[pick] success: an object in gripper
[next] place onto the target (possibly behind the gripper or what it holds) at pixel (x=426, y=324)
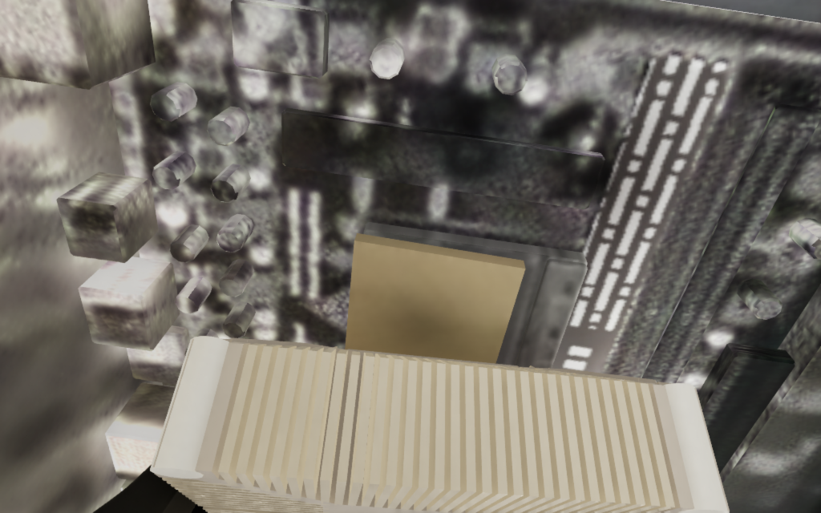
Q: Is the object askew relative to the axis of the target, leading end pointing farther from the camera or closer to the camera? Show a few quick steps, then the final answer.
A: If it were straight, the object would be seen about 45° from end-on
It's seen about 70° from end-on
Its tail end leans 70 - 45 = 25° farther from the camera, so its leading end points closer to the camera
So: closer
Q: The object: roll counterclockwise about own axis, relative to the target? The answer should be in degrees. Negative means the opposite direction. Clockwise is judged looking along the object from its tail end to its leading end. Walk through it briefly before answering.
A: Across its leading end, its midline runs from (319, 375) to (520, 394)
Matched to the target, that would run from (319, 376) to (520, 393)
So it's rolled about 1° clockwise
So: -1
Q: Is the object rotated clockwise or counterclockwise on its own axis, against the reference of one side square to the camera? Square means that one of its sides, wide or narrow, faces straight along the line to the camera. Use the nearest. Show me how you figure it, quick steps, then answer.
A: Across its leading end, its midline runs from (319, 375) to (520, 394)
Square to the camera, that would run from (320, 380) to (523, 389)
So it's rolled about 8° clockwise
So: clockwise
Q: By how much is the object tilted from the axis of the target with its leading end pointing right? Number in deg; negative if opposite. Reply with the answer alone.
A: -2
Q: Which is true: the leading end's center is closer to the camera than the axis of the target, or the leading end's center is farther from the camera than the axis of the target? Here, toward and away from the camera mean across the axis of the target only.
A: closer
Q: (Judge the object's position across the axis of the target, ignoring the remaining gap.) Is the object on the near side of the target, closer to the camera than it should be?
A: Yes
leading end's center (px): (421, 385)
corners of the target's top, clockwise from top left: (353, 239), (527, 267), (487, 394), (340, 372)
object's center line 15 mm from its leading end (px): (418, 459)
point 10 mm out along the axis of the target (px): (424, 351)
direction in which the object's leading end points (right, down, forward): [0.05, -0.83, 0.56]
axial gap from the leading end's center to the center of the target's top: 21.5 mm
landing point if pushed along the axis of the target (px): (426, 321)
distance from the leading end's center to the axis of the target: 0.8 mm
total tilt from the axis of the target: 25°
